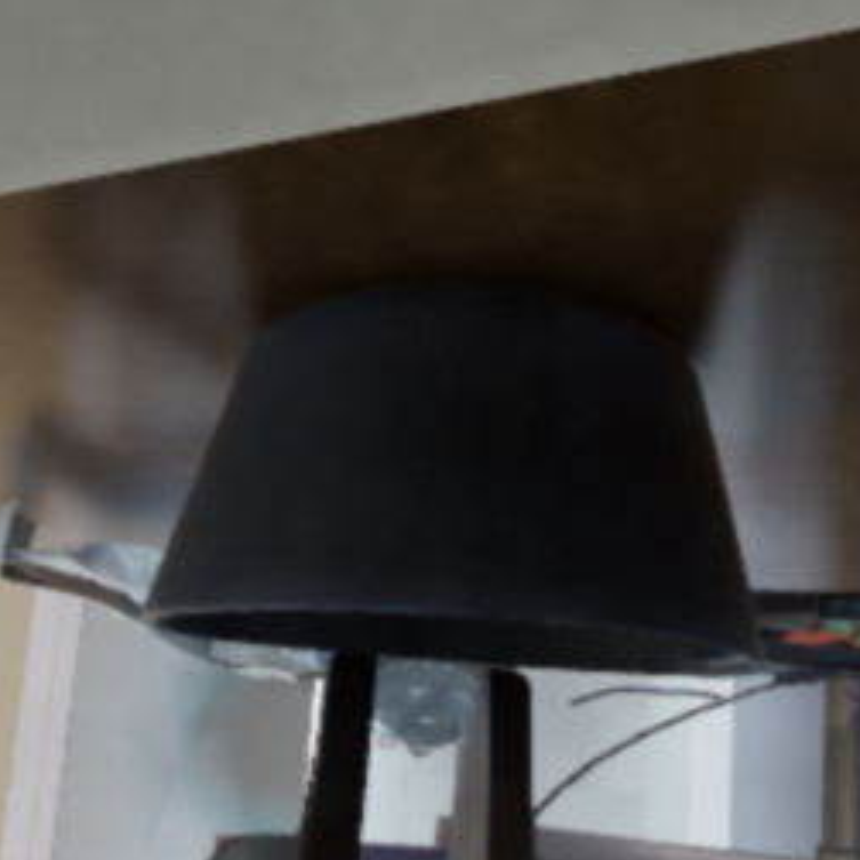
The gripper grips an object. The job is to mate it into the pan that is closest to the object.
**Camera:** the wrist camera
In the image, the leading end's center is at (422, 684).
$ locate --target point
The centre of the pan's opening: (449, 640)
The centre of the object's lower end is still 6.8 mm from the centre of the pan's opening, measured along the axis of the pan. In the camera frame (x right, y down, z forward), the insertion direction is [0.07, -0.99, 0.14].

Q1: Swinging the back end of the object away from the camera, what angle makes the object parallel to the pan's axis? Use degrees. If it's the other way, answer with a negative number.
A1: 26
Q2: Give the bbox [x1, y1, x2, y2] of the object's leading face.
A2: [363, 655, 482, 710]
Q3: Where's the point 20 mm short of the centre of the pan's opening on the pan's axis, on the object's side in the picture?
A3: (440, 775)
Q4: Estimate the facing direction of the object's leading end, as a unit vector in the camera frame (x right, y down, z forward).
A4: [0.05, -0.83, 0.55]
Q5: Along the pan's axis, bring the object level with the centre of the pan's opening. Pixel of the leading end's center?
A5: (426, 639)
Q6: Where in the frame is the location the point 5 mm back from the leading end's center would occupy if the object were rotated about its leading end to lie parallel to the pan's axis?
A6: (420, 717)
